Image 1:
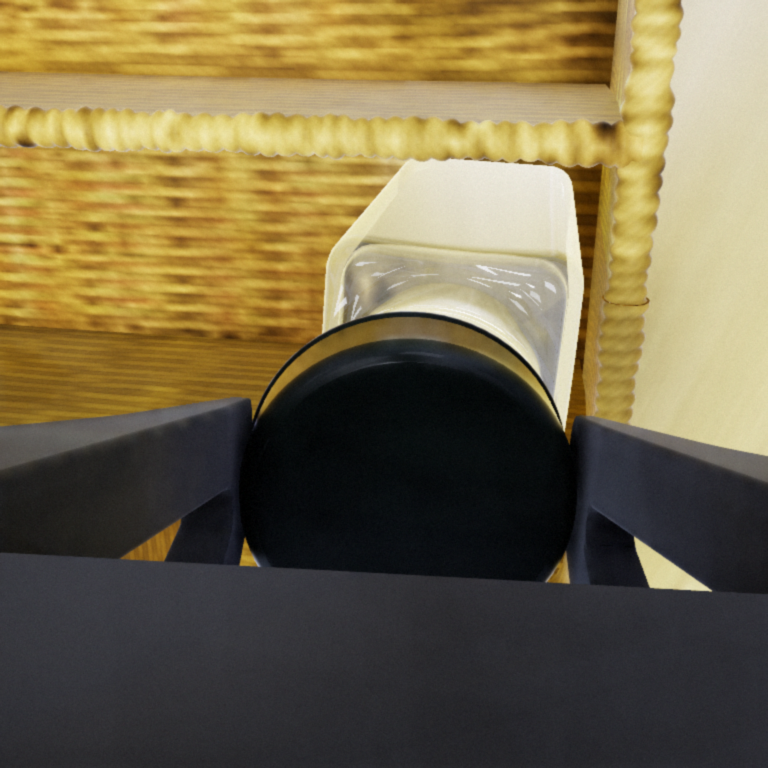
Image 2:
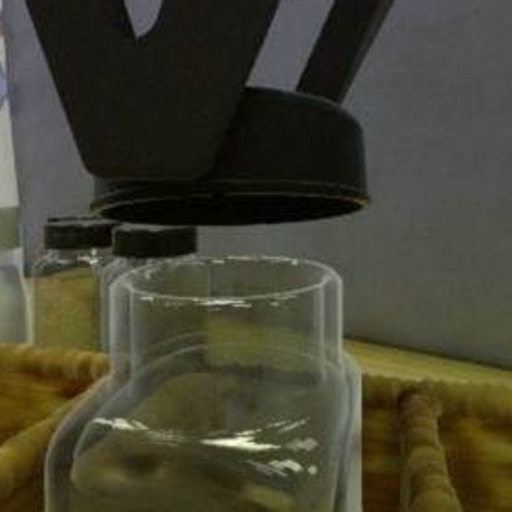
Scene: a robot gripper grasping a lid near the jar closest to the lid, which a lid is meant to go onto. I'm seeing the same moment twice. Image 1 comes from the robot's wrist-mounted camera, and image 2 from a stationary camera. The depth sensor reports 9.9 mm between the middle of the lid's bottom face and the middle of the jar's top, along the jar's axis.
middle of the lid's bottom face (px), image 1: [406, 463]
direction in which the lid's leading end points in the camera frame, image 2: [0.04, 0.99, -0.16]
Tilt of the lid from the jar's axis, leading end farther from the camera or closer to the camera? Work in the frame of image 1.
farther
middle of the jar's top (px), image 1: [430, 421]
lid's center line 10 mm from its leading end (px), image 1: [407, 496]
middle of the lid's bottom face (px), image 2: [236, 214]
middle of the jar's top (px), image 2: [229, 272]
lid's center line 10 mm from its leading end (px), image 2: [234, 155]
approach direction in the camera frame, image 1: [0.17, -0.39, 0.91]
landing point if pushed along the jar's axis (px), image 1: [416, 432]
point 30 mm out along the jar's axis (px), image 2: [229, 95]
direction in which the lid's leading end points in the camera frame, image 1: [0.01, -0.33, 0.94]
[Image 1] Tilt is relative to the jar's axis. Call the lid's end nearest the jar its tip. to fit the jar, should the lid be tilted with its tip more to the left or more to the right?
right
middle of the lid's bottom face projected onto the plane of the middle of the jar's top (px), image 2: [236, 275]
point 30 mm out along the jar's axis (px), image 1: [399, 532]
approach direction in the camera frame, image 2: [0.00, 1.00, 0.01]
